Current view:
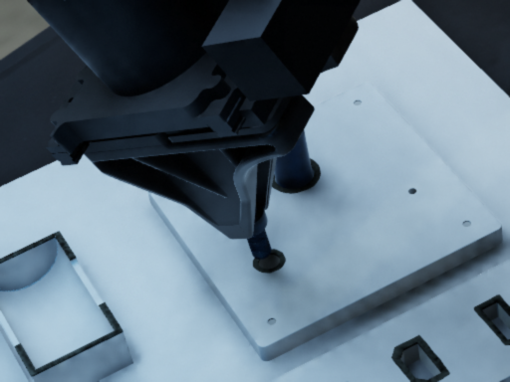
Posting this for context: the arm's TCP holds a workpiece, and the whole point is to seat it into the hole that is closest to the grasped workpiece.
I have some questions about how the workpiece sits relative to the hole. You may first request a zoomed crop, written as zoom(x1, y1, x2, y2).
zoom(230, 190, 330, 290)
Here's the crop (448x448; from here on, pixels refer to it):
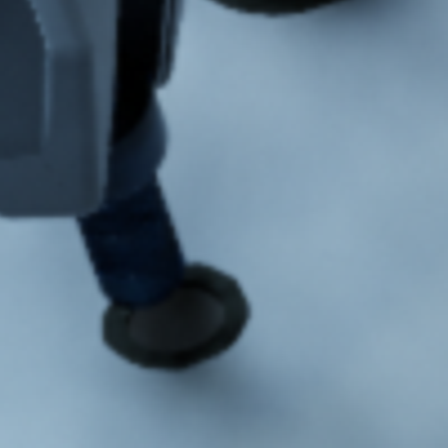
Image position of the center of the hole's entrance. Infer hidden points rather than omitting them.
(175, 316)
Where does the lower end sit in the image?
(143, 275)
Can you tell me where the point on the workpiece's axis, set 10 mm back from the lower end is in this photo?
(121, 212)
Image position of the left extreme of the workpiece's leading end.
(99, 286)
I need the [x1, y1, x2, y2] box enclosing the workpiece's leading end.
[99, 238, 187, 311]
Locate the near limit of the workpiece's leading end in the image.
(151, 310)
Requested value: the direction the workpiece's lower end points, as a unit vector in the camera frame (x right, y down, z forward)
[0.19, 0.59, 0.79]
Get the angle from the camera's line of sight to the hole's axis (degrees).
43
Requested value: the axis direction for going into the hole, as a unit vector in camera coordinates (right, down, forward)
[0.16, 0.70, 0.70]
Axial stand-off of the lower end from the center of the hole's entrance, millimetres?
6 mm
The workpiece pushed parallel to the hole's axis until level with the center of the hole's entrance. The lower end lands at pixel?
(153, 320)
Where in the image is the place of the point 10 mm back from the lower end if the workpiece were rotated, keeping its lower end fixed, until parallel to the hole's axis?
(125, 199)
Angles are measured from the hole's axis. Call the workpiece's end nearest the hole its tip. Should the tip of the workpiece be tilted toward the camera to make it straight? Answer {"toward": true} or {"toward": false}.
{"toward": true}
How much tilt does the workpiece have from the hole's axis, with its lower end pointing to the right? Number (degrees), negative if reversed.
3
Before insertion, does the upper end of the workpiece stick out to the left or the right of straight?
left
